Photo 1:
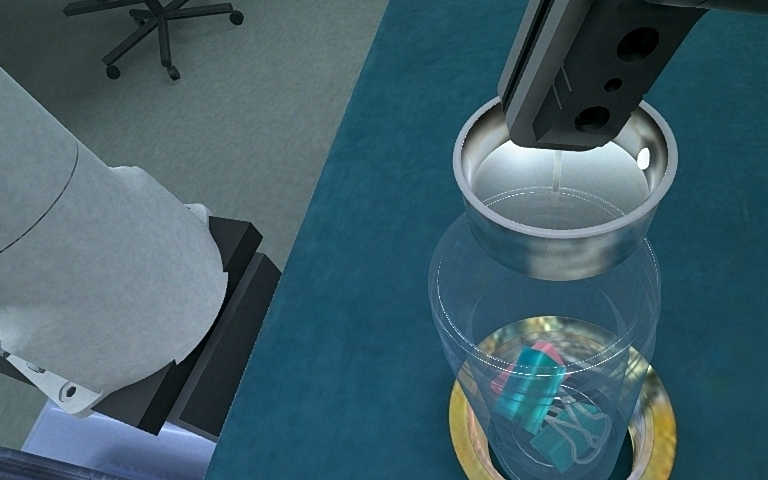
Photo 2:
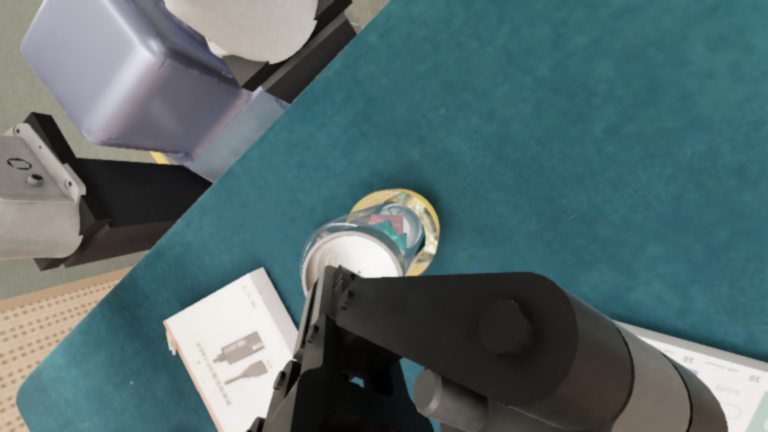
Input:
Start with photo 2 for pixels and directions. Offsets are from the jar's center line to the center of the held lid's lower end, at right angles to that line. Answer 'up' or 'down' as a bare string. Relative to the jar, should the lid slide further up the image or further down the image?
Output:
down
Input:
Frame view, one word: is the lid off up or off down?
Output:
up
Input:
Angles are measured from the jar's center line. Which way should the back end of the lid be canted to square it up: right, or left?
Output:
It should be canted left.
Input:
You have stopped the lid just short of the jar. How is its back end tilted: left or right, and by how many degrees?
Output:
Right, 3°
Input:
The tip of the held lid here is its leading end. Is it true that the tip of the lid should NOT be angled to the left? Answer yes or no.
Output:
yes
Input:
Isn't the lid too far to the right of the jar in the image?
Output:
Yes
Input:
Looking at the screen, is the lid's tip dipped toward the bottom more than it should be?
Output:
No
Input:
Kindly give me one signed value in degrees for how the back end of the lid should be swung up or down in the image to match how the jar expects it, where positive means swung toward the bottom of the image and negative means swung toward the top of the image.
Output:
-2°
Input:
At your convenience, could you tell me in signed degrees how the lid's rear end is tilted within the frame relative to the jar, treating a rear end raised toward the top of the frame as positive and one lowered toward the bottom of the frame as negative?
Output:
-2°
